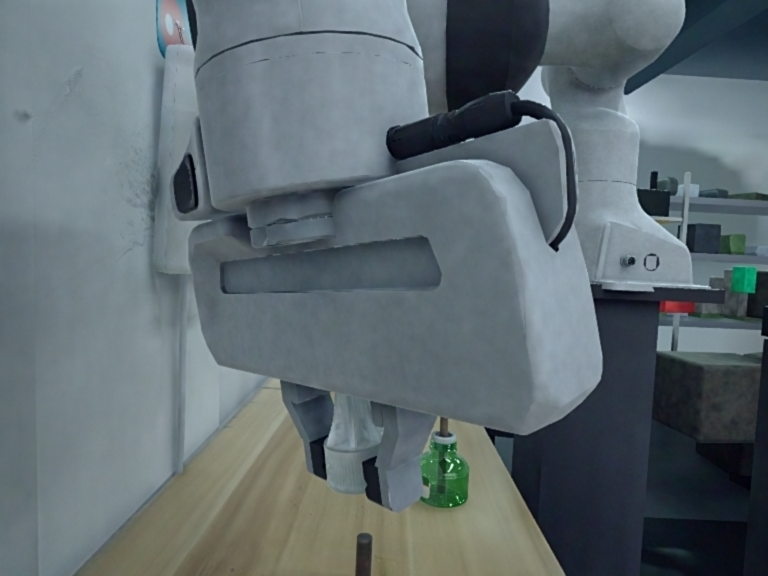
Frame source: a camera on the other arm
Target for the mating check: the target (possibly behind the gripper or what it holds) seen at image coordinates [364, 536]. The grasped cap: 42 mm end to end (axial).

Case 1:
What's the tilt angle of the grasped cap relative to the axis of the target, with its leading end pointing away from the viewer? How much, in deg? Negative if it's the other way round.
+1
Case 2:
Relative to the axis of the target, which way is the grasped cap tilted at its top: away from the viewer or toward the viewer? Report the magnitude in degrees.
1° toward
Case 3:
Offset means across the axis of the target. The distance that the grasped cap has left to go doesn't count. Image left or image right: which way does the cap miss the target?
Image left
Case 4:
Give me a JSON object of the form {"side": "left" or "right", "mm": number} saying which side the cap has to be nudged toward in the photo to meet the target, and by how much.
{"side": "right", "mm": 2.6}
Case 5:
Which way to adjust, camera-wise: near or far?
Far.
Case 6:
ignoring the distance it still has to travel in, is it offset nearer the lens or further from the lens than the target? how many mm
nearer the lens, 3.9 mm
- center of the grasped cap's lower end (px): x=361, y=477
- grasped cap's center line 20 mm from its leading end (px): x=355, y=431
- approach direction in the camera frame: [-0.05, 1.00, 0.05]
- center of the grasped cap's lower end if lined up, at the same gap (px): x=367, y=474
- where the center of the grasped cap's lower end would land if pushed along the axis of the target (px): x=358, y=541
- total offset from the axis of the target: 4.7 mm
